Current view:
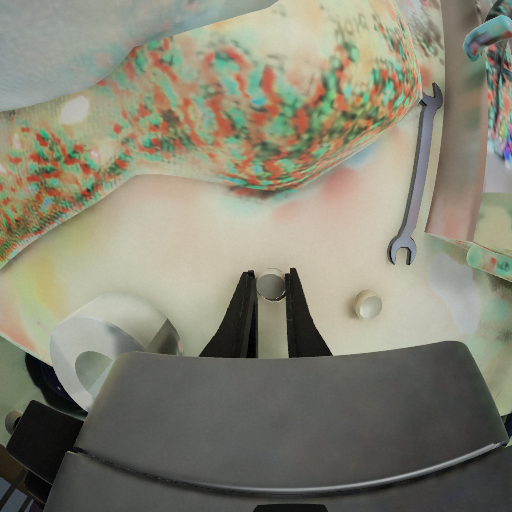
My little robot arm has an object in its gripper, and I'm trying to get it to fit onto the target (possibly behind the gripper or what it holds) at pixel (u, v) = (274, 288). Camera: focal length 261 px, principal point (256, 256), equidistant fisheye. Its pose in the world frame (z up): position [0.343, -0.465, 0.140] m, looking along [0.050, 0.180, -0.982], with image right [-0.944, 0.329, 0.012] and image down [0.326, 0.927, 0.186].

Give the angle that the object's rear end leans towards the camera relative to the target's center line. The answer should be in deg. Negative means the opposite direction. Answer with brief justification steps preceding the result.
Leading end at (271, 282)
10 mm back along its center line: (270, 292)
If it were straight, that would be at (272, 288)
The difference has a component of 3.8 px farther from the camera
At about 2.02 px/mm, that's 3.8 / 2.02 = 1.9 mm
Its rear end leans asin(1.9 / 10) = 11° that way, so its leading end points closer to the camera
Final answer: -11
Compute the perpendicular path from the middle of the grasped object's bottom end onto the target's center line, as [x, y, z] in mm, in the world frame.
[-0.5, 5.4, 0.0]
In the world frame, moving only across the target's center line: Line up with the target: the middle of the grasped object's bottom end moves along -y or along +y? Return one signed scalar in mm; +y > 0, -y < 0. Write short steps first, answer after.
Move right ≈ 1.0 mm, along [-1.00, 0.08, 0.00]
Move farther from the camera ≈ 5.3 mm, along [0.08, 1.00, 0.00]
y: 1.0 × 0.08 + 5.3 × 1.0 = 5.4 mm
Final answer: 5.4
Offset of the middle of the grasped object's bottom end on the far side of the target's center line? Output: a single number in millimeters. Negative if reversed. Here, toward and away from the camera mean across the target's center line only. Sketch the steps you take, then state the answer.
Leading end at (271, 282), target at (274, 288)
Gap along the axis ≈ 4.4 mm
Pushed straight on, it lands at (270, 279)
Its miss has a component of 9.8 px closer to the camera
Scale that way ≈ 1.83 px/mm
Offset = 9.8 / 1.83 = 5.4 mm
Final answer: -5.4
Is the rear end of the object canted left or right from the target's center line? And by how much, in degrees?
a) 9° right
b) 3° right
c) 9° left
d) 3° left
c
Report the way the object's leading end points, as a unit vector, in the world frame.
[-0.17, -0.17, -0.97]
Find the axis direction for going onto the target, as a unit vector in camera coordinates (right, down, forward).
[-0.01, -0.19, 0.98]
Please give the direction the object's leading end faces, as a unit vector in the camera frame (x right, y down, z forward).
[0.09, -0.40, 0.91]
